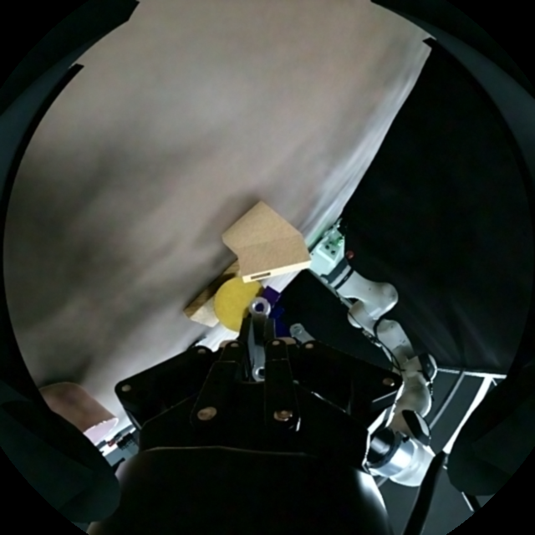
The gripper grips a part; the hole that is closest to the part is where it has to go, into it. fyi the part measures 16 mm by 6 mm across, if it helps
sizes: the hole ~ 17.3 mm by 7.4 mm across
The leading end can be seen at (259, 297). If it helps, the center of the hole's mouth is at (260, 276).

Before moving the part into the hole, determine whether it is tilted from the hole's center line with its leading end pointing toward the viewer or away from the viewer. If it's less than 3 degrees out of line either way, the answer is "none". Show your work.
If it were straight, the part would be seen about 73° from end-on
It's seen about 82° from end-on
Its rear end leans 82 - 73 = 9° away from the viewer, so its leading end points toward the viewer
=> toward
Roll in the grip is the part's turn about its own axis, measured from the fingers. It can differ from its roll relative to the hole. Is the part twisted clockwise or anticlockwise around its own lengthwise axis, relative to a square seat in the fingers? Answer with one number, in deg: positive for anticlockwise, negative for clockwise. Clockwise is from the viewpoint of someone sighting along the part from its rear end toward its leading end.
10
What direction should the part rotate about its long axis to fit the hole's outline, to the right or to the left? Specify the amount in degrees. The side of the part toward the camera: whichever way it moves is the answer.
right, 12 degrees
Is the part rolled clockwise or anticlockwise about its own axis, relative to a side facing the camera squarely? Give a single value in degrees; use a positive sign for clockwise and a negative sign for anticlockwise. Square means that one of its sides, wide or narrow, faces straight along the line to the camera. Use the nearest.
-13
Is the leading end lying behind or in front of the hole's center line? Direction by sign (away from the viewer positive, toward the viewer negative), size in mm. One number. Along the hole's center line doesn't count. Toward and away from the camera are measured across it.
-7.0
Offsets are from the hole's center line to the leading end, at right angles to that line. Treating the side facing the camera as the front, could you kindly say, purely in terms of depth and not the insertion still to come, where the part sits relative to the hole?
In front of it
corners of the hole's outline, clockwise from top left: (250, 276), (270, 271), (270, 275), (251, 279)
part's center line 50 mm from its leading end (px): (262, 360)
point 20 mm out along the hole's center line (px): (266, 297)
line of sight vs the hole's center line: 67 degrees
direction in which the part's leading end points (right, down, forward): [-0.05, -0.96, 0.26]
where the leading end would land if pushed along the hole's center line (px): (253, 274)
